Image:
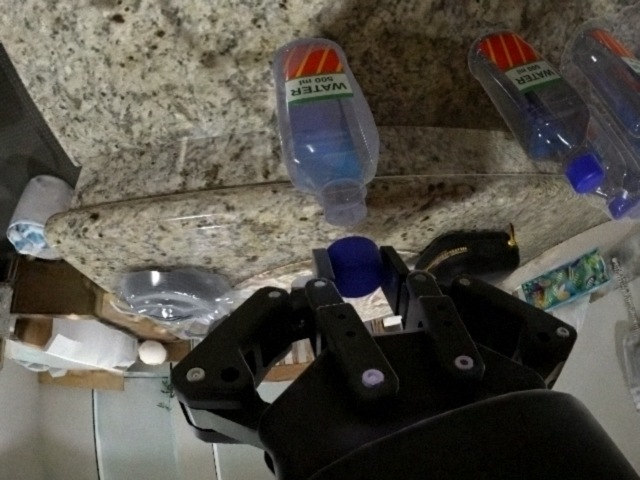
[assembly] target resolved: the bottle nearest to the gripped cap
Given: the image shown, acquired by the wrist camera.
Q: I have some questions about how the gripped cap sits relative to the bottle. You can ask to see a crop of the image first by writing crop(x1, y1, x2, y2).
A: crop(280, 160, 420, 300)
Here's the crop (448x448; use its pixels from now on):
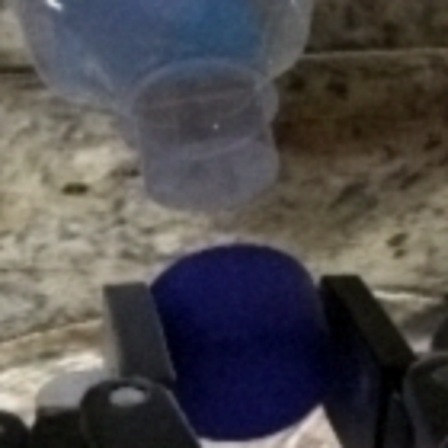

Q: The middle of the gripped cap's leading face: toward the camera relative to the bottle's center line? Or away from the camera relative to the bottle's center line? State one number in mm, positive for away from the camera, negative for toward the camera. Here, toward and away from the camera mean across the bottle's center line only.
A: -2.6

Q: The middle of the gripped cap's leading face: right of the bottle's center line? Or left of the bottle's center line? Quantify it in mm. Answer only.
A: left, 2.2 mm

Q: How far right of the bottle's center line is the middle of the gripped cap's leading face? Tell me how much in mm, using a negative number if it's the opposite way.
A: -2.2

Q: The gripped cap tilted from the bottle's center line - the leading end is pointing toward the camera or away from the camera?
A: away

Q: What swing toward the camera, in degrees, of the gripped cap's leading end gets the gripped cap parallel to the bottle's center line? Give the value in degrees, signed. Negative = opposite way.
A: 21

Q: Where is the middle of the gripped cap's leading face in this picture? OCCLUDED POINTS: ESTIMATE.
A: (228, 310)

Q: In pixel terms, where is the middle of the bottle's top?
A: (212, 176)

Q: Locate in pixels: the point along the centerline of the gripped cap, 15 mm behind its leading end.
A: (242, 376)

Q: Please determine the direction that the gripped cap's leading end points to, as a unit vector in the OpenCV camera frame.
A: [-0.08, -0.66, 0.75]

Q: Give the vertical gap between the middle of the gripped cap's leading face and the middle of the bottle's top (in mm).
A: 28.1 mm

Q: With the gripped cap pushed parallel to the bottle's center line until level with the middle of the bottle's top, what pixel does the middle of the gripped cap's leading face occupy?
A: (198, 172)

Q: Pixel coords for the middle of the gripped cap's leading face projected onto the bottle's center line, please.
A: (242, 314)
